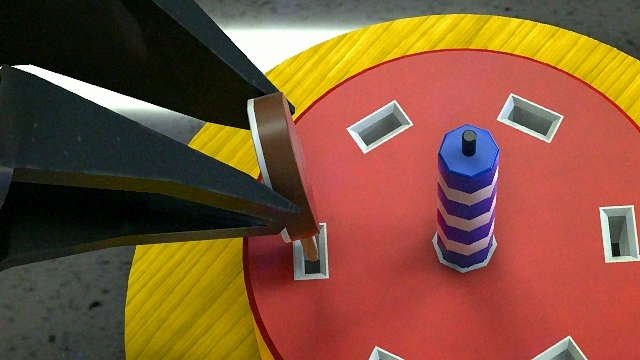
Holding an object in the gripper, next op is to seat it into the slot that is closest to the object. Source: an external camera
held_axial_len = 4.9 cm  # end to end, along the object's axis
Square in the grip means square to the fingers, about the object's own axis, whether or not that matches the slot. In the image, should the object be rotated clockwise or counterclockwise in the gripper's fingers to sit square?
clockwise
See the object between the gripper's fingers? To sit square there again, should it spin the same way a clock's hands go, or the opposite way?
It should spin the same way as a clock's hands, by 11°.
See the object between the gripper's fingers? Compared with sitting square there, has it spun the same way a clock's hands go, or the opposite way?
It has spun the opposite way to a clock's hands, by 11°.
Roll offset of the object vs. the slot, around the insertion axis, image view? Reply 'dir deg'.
ccw 8
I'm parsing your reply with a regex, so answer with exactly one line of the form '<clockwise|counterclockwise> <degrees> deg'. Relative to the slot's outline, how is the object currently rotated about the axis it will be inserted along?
counterclockwise 8 deg
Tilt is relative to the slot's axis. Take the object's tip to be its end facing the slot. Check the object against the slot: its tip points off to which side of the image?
Right
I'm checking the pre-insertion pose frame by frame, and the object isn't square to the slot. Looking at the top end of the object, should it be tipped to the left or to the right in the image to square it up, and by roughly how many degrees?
To the right, about 7°
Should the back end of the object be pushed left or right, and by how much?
Right, 7°
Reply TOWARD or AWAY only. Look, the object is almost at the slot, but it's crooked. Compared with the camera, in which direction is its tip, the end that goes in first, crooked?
TOWARD
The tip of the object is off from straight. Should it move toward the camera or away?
away
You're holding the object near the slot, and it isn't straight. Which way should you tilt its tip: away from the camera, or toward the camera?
away
